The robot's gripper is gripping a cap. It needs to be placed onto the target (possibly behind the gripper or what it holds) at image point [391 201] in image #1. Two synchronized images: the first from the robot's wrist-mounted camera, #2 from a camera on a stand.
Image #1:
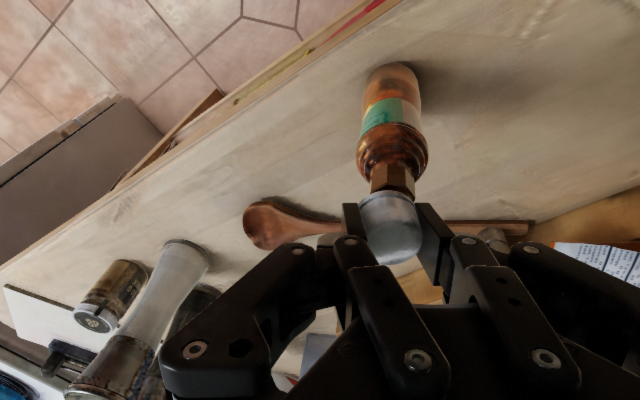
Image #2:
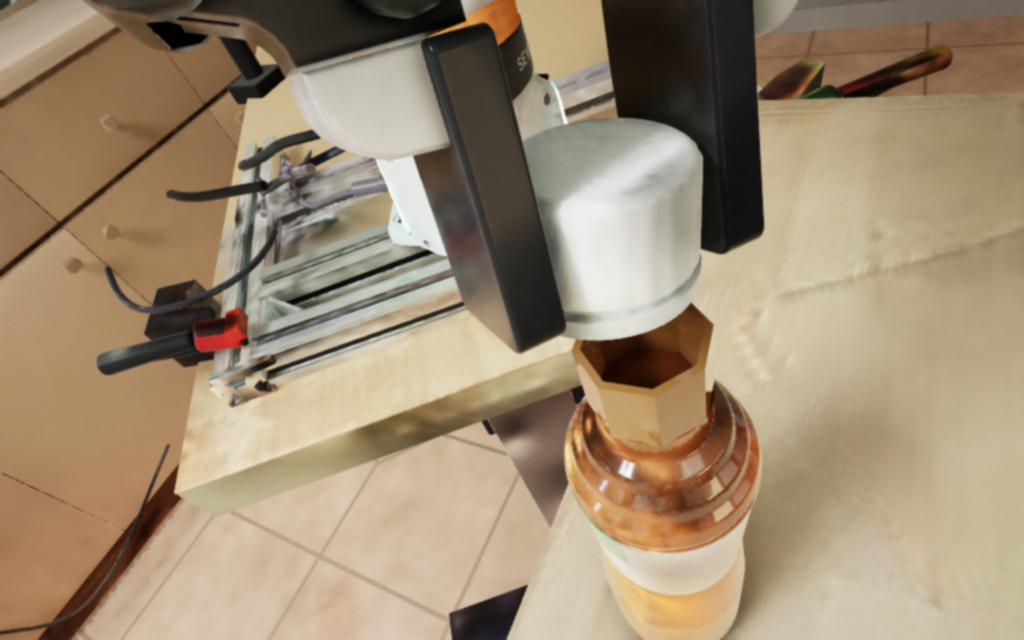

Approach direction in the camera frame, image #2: [0.27, 0.64, 0.72]
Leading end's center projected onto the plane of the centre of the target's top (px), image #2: [613, 338]
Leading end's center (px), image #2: [600, 276]
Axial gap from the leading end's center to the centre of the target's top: 15.4 mm
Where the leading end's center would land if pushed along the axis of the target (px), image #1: [384, 195]
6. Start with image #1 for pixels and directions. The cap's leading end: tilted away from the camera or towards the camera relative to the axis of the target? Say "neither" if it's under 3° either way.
neither
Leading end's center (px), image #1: [384, 215]
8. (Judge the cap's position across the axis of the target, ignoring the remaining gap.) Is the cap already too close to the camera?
Yes
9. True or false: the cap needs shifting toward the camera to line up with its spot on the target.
False
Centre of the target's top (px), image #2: [641, 338]
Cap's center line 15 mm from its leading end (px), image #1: [389, 236]
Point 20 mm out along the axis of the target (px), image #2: [627, 253]
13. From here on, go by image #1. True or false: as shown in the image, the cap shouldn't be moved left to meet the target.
True
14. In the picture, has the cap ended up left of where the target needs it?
Yes
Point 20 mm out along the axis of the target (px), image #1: [390, 227]
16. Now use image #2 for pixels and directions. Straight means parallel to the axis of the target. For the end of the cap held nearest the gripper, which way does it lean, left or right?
right
